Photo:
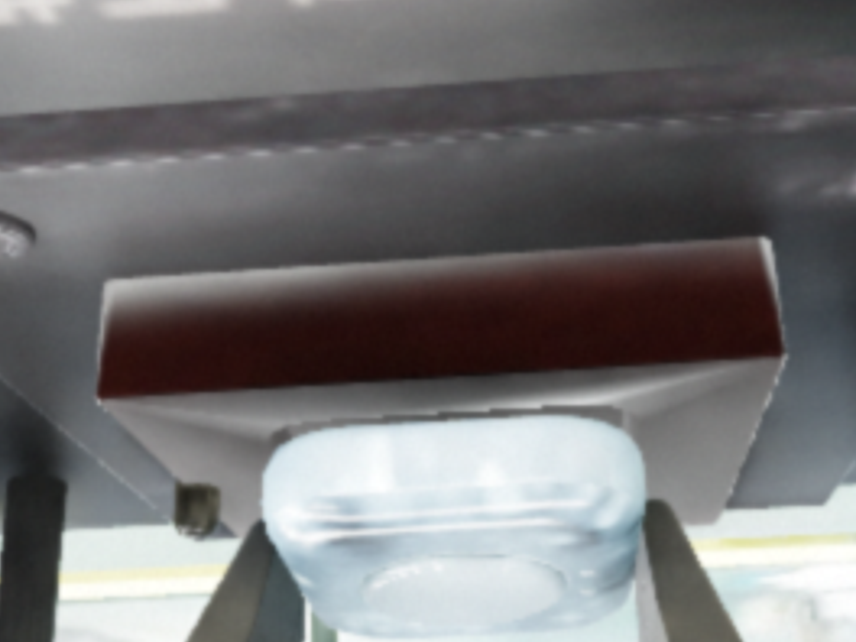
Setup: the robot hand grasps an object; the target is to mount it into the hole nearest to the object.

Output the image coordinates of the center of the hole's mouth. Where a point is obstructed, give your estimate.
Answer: (464, 474)
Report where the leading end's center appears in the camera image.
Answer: (462, 501)
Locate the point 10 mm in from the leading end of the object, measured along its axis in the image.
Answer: (464, 585)
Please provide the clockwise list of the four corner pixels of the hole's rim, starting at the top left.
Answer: (254, 424), (641, 401), (625, 513), (331, 530)
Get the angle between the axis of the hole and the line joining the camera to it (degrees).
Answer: 73
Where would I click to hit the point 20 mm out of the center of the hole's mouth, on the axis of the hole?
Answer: (469, 614)
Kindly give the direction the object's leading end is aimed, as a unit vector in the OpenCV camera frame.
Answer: [-0.04, -0.89, 0.46]
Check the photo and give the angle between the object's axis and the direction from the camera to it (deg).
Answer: 67
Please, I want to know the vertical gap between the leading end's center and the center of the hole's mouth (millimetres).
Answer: 14
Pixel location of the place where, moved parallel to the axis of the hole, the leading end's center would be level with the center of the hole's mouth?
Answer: (458, 389)
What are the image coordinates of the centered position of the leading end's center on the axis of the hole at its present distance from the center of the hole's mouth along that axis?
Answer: (467, 568)
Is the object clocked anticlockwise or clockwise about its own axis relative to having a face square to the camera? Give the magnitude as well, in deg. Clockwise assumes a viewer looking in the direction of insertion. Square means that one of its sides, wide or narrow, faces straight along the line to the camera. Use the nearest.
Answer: 4 degrees anticlockwise
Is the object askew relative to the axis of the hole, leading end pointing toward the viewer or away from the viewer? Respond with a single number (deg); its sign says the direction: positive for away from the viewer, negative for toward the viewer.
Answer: 7
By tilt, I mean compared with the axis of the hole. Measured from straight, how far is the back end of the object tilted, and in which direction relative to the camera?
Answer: 7°, toward the camera
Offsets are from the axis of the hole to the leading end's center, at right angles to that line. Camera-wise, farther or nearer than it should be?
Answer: Nearer
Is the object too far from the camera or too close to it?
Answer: Too close to the camera, by 34 mm.
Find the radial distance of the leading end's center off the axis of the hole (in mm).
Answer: 34
